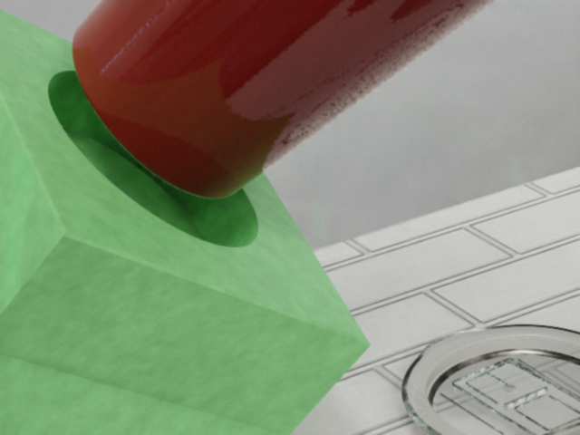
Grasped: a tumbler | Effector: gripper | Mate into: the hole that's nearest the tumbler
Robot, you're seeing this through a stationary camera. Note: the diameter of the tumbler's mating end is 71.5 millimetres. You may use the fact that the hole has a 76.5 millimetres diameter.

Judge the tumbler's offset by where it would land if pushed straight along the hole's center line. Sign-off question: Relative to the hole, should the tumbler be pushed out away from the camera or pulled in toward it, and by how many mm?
In toward the camera, 14 mm

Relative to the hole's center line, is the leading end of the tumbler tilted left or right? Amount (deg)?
left, 8°

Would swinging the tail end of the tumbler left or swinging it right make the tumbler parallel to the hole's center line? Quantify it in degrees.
left, 8°

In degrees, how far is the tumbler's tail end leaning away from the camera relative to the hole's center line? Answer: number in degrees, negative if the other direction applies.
-8
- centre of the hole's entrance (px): (156, 156)
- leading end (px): (158, 108)
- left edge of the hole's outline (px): (53, 75)
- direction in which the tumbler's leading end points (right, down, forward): [-0.69, 0.57, 0.43]
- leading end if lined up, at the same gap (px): (170, 138)
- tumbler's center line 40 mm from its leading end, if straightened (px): (238, 8)
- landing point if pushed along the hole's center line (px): (143, 126)
